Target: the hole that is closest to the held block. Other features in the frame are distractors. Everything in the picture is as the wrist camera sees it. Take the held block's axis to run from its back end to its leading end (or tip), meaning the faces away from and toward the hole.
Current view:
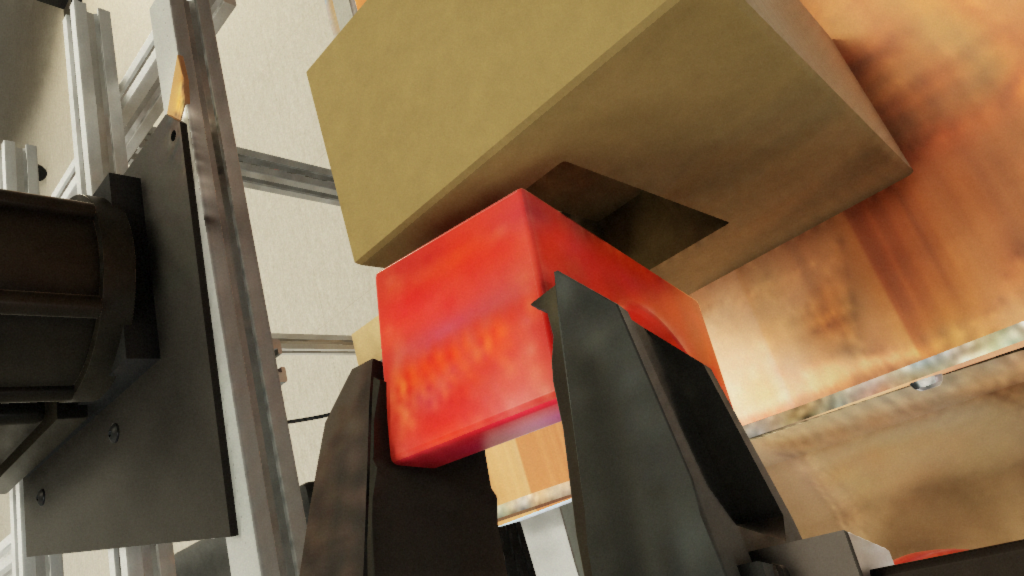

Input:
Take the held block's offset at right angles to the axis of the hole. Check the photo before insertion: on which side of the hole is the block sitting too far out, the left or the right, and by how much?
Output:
The left, 10.9 mm
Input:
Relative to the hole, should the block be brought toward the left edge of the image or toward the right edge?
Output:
It should be brought toward the right edge.
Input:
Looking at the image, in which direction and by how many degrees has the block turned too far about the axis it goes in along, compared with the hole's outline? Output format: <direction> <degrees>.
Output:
clockwise 7
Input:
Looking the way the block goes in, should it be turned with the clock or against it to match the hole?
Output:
Against it
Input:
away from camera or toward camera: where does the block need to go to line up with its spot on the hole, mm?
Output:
away from camera, 12.4 mm
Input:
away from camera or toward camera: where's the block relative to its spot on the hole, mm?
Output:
toward camera, 12.4 mm
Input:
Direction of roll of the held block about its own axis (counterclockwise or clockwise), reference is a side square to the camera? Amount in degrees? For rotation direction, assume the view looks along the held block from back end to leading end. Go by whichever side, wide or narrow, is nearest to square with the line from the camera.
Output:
Counterclockwise, 28°
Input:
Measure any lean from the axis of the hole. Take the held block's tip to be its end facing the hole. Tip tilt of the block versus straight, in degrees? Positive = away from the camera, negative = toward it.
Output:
+7°
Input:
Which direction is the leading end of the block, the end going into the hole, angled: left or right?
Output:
right
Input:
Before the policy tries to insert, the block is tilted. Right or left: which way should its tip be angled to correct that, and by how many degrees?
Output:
Left, 6 degrees
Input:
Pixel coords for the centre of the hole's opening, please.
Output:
(600, 237)
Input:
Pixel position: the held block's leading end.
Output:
(557, 287)
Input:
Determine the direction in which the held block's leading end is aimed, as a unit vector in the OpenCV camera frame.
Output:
[-0.17, -0.88, 0.45]
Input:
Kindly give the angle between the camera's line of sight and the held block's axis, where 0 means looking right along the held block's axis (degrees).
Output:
64°
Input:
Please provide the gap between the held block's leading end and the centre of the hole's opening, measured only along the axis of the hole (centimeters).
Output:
1.09 cm
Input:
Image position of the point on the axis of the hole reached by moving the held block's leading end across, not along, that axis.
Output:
(620, 286)
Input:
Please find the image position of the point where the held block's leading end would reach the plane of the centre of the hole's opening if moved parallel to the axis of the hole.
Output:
(537, 234)
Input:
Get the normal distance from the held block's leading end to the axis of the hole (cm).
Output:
1.65 cm
